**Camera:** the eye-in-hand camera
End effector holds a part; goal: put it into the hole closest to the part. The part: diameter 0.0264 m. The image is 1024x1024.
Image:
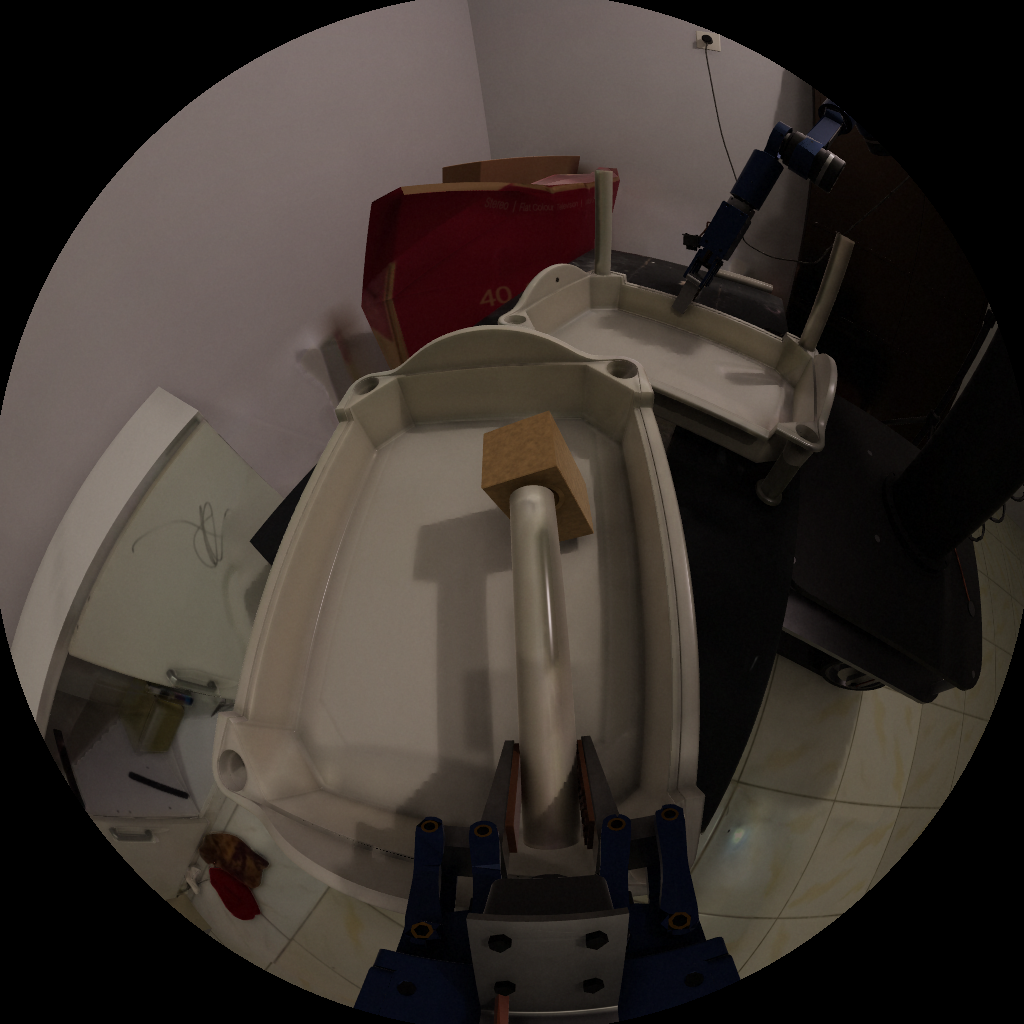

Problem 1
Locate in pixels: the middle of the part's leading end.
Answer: x=531, y=497
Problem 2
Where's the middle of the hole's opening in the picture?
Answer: x=537, y=500
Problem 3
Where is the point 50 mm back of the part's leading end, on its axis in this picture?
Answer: x=537, y=576
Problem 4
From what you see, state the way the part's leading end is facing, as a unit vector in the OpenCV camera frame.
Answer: [-0.04, -0.85, 0.53]
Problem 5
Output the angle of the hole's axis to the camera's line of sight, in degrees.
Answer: 55 degrees
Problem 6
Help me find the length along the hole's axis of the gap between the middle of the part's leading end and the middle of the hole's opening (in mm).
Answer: 2.2 mm
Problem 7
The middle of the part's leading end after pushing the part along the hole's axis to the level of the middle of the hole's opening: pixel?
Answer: x=531, y=494
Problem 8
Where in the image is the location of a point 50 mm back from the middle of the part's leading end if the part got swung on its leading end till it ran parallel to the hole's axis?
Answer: x=536, y=575
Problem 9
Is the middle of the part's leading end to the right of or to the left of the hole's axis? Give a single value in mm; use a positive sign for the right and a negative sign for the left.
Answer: -3.2
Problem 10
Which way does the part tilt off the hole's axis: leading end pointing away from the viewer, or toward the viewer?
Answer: toward
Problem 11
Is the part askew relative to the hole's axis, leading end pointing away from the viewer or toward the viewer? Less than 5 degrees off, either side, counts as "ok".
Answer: ok
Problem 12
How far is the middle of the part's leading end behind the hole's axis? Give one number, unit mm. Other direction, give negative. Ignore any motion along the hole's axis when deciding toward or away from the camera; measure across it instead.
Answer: -6.0
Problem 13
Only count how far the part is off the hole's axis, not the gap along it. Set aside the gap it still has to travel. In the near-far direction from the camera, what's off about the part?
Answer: It's too near the camera.
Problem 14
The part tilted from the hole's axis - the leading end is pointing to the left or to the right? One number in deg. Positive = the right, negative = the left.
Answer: -1
